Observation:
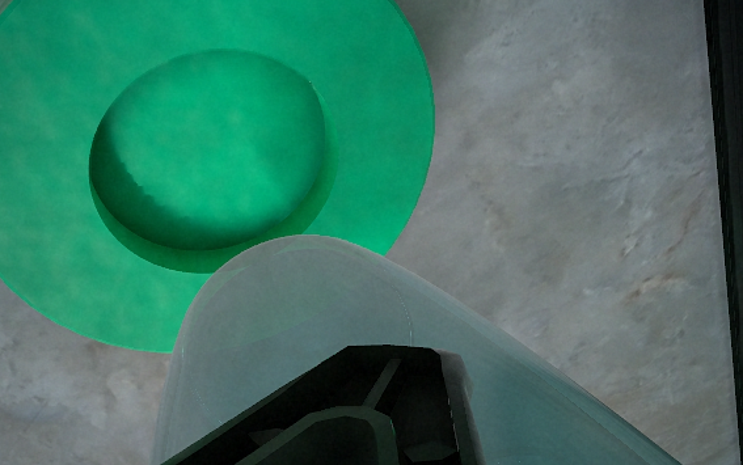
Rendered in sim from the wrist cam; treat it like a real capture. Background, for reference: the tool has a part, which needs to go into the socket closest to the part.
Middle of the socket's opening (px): (221,170)
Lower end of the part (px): (297,343)
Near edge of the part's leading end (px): (254,243)
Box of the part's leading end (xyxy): [178, 232, 407, 444]
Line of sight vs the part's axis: 30 deg
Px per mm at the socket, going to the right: 4.1
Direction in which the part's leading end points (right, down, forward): [-0.26, -0.29, 0.92]
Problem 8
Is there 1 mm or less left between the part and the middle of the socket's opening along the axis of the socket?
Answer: No
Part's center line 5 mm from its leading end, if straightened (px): (303,356)
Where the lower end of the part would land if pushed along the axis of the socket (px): (265,269)
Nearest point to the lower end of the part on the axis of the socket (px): (250,236)
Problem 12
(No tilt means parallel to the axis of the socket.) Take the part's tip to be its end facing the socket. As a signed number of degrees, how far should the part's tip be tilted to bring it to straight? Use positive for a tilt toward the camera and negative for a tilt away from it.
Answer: +15°
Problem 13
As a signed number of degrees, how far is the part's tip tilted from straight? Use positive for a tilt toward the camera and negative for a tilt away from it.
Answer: -15°
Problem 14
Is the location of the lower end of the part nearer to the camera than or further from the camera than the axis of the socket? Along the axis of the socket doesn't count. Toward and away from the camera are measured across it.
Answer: Further
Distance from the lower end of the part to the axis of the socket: 34 mm
